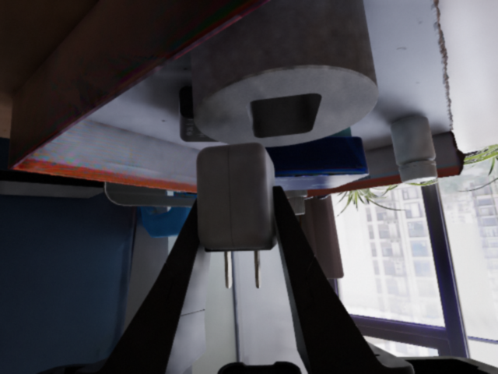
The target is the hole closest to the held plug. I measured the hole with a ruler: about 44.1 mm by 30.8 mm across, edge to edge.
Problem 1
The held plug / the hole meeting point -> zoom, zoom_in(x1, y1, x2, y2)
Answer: zoom_in(60, 50, 360, 350)
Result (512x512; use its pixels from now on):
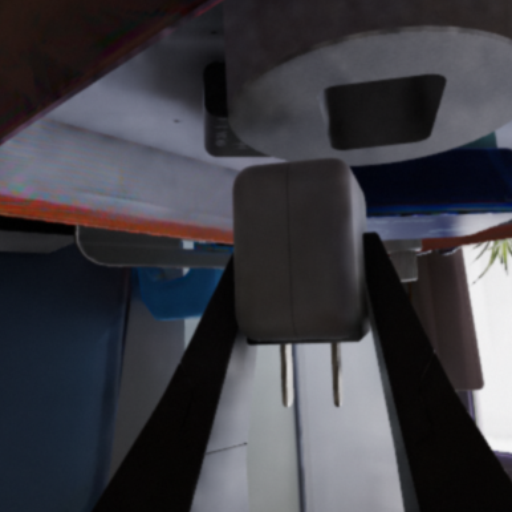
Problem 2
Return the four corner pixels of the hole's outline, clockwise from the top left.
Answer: (315, 88), (449, 71), (428, 140), (332, 151)
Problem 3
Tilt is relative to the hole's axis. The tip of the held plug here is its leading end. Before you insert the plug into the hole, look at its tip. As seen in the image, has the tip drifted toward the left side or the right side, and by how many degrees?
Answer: The right side, 2 degrees
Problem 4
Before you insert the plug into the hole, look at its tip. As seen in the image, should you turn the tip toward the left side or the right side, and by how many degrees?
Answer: The left side, 2 degrees
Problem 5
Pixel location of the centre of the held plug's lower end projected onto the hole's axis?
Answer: (386, 170)
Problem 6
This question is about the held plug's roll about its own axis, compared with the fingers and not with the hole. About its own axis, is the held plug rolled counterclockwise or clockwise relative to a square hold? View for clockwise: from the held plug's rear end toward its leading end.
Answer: counterclockwise
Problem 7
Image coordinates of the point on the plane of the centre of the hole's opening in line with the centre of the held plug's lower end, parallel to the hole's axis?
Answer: (301, 123)
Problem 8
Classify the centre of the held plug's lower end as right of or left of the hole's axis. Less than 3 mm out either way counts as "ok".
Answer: left
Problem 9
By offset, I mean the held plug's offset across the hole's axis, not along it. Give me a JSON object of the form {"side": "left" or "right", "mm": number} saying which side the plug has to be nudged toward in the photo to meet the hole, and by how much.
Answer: {"side": "right", "mm": 22}
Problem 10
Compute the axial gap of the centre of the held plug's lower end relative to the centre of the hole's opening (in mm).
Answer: 15 mm
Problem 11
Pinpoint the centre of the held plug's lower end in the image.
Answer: (305, 175)
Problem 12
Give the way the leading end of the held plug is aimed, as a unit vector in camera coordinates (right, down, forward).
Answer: [-0.05, -0.99, 0.12]
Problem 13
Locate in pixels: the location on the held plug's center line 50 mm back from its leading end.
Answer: (314, 368)
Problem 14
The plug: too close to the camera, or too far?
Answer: Too close
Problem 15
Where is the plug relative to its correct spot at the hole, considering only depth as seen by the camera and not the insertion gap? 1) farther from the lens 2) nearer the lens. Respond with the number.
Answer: 2
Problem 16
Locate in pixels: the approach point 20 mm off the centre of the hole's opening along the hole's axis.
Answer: (388, 189)
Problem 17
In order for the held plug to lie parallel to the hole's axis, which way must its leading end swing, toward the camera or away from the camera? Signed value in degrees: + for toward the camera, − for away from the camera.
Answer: -3
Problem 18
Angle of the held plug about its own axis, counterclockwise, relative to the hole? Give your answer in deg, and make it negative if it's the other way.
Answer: 5
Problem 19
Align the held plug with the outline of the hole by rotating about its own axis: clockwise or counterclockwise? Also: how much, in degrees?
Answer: clockwise, 5°
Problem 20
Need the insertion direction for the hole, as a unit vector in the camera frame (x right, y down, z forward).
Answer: [-0.08, -0.98, 0.18]
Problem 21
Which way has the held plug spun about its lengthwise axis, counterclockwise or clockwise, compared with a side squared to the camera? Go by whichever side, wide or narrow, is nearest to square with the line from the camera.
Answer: counterclockwise
